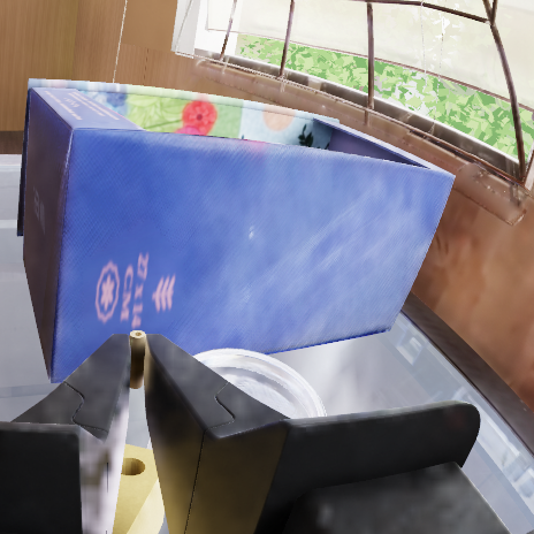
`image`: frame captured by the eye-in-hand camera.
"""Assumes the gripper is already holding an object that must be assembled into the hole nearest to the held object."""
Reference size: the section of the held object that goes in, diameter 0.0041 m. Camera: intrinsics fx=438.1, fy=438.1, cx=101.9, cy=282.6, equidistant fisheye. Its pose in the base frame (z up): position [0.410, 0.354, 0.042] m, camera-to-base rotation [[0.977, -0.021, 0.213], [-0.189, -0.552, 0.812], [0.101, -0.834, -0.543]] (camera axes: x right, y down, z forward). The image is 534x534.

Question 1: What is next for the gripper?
Swing the object's tail end 11° further from the camera, pivoting on its leading end. Then slide it straight in.
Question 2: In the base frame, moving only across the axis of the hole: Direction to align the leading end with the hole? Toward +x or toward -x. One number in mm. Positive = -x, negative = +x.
0.3
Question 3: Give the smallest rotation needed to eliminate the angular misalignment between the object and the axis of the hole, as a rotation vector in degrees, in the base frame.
[-11, 3, -1]
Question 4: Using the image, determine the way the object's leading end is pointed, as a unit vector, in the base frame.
[0.06, -0.19, -0.98]
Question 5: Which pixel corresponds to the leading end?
(135, 385)
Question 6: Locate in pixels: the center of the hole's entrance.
(129, 466)
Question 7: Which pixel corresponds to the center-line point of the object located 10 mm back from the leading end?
(136, 353)
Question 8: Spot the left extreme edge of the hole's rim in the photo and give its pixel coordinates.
(113, 465)
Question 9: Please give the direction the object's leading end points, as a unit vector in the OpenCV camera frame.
[0.00, 0.92, 0.39]
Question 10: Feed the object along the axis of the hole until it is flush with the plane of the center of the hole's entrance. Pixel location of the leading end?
(130, 465)
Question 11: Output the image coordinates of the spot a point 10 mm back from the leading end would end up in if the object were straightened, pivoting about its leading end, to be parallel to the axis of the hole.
(137, 349)
